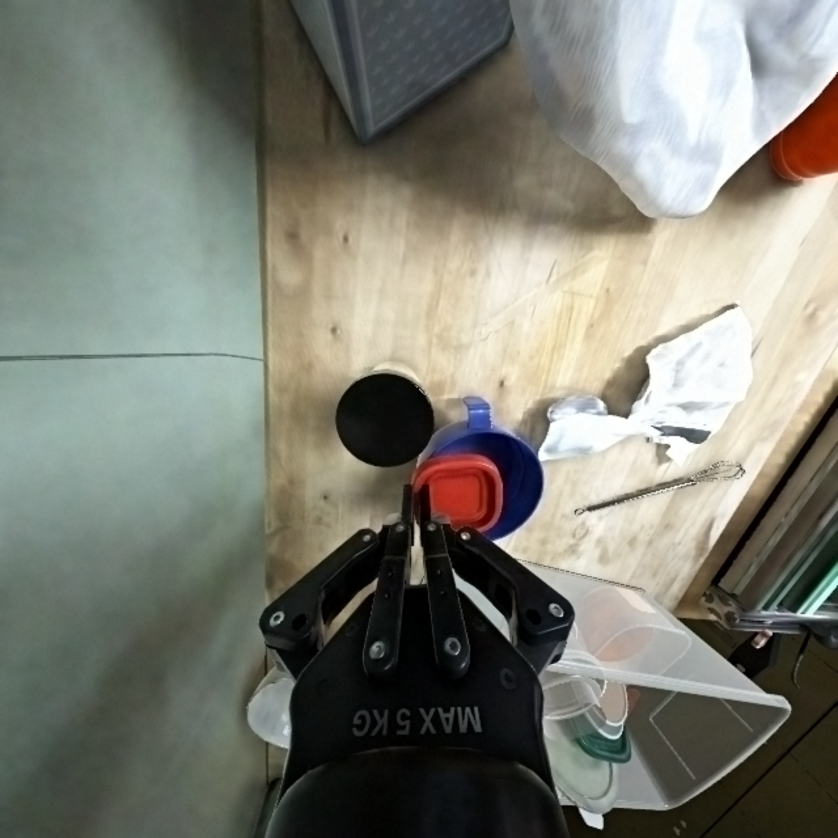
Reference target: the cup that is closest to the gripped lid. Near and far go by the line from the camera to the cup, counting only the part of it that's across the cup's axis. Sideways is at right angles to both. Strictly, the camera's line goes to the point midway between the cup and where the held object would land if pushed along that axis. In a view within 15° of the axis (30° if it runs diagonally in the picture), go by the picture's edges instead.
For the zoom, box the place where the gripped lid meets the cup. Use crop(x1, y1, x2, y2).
crop(270, 260, 640, 630)
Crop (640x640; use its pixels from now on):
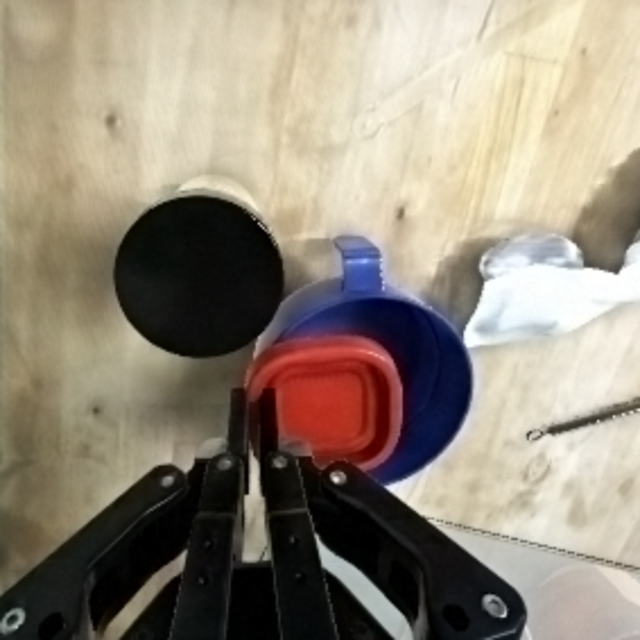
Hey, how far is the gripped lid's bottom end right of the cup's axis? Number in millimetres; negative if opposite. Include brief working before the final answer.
Leading end at (317, 406), cup at (364, 401)
Gap along the axis ≈ 8.3 mm
Pushed straight in, it lands at (314, 395)
Its miss has a component of 43.8 px left
Scale that way ≈ 2.13 px/mm
Offset = 43.8 / 2.13 = 20.6 mm
=> -20.6
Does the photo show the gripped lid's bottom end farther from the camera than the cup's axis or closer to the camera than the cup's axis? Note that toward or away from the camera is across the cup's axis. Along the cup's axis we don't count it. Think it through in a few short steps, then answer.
Leading end at (317, 406), cup at (364, 401)
Gap along the axis ≈ 8.3 mm
Pushed straight in, it lands at (314, 395)
Its miss has a component of 23.9 px closer to the camera
Scale that way ≈ 1.82 px/mm
Offset = 23.9 / 1.82 = 13.1 mm
=> Closer
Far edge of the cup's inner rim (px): (396, 480)
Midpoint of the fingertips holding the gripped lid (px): (253, 407)
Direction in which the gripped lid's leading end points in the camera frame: [-0.02, -0.34, 0.94]
